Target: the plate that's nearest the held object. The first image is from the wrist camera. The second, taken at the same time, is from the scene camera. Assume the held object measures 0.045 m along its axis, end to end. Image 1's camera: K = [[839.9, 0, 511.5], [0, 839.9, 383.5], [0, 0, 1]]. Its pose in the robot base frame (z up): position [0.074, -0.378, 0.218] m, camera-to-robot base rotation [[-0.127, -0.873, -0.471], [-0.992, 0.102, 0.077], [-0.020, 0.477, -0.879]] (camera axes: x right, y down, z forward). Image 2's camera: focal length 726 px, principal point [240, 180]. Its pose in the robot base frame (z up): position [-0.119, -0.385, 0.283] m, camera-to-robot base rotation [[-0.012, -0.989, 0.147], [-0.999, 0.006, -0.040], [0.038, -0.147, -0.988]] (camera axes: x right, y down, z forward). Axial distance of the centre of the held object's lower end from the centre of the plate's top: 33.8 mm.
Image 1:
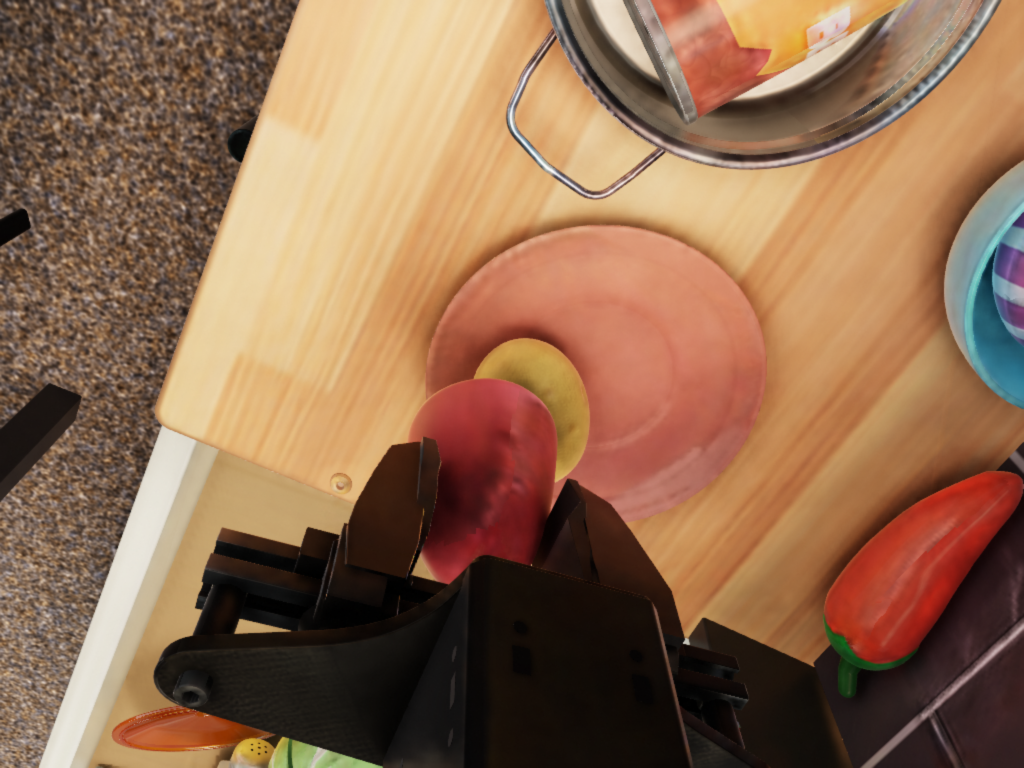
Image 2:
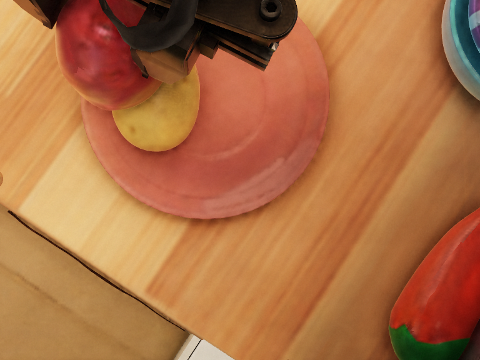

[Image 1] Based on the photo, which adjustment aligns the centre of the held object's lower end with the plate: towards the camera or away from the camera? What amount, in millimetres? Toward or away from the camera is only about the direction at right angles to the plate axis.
3.5 mm away
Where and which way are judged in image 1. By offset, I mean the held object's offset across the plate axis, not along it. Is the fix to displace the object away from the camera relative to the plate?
Yes
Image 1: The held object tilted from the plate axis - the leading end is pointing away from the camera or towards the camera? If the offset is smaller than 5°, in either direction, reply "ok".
Towards
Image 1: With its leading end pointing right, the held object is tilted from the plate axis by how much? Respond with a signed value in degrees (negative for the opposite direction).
0
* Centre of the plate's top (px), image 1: [594, 385]
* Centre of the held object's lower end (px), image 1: [485, 440]
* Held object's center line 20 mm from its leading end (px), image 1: [481, 496]
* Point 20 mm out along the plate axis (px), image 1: [599, 421]
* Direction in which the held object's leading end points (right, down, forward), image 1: [0.02, -0.61, 0.79]
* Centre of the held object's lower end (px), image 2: [120, 53]
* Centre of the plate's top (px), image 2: [206, 95]
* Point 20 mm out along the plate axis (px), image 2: [205, 81]
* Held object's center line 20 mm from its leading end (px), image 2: [111, 42]
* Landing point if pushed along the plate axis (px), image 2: [131, 80]
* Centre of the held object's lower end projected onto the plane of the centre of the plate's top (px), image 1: [490, 377]
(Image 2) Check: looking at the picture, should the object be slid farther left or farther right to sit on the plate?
Farther right
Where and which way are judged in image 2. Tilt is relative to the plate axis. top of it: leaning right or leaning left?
left
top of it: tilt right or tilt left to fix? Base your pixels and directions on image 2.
right
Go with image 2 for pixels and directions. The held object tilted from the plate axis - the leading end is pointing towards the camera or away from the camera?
Away
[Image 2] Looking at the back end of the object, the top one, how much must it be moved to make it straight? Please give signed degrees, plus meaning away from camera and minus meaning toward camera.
+9°
